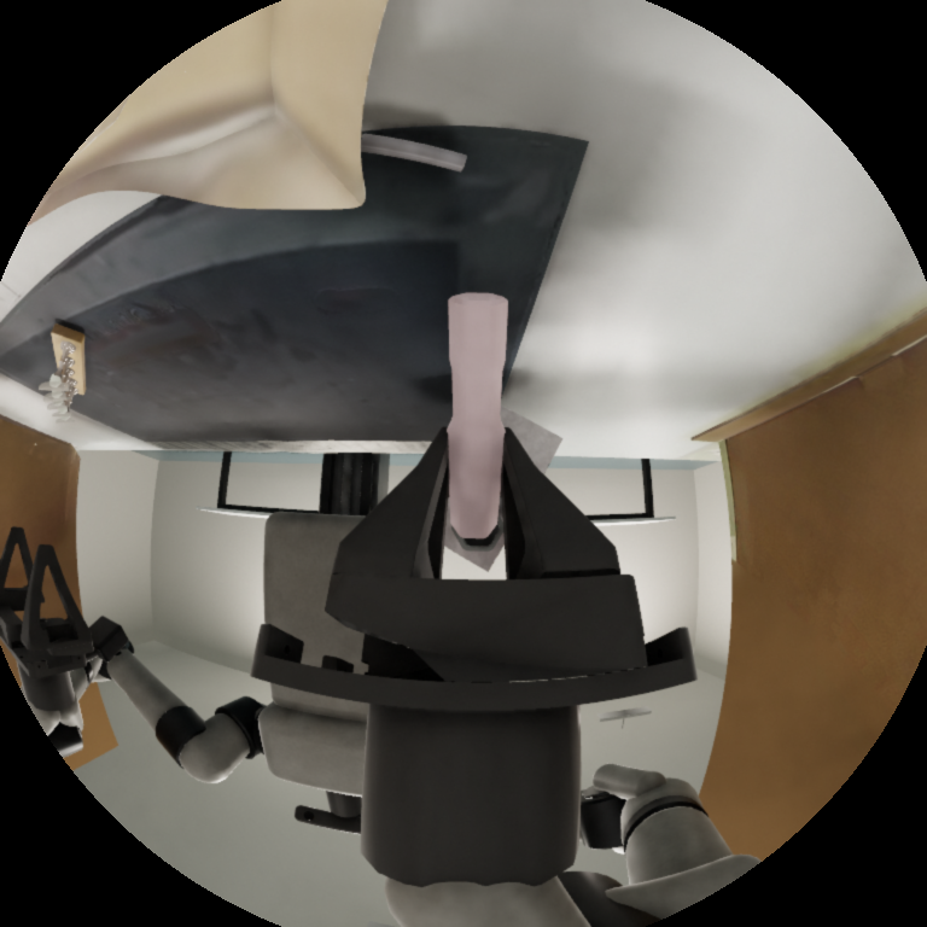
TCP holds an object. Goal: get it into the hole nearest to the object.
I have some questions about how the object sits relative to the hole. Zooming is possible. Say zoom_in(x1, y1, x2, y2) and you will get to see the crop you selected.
zoom_in(350, 310, 730, 690)
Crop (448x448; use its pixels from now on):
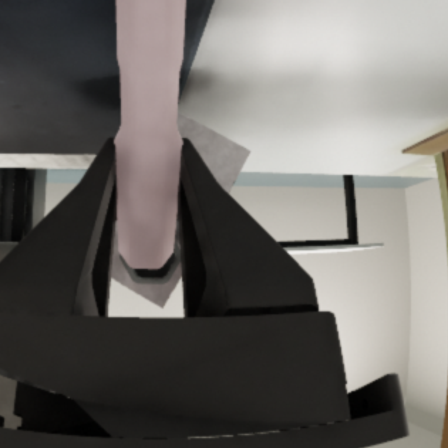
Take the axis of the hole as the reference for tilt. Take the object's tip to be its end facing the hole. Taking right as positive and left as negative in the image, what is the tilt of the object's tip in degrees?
-3°
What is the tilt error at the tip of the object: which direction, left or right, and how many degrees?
Left, 3°
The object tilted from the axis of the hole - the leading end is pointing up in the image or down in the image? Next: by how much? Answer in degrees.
Down, 40°
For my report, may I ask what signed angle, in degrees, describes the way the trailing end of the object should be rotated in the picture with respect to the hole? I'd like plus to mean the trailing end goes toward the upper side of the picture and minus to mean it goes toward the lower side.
-40°
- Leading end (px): [145, 252]
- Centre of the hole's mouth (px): [150, 255]
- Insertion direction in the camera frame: [0.08, 0.22, 0.97]
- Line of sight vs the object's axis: 42°
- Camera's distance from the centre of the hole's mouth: 20.6 cm
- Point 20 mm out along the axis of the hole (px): [148, 254]
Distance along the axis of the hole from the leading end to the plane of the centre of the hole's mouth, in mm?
Unclear when looking along the axis: probably 34 to 55 mm. A side view would settle it.
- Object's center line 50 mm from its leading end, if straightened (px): [136, 244]
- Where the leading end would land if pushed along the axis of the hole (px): [150, 255]
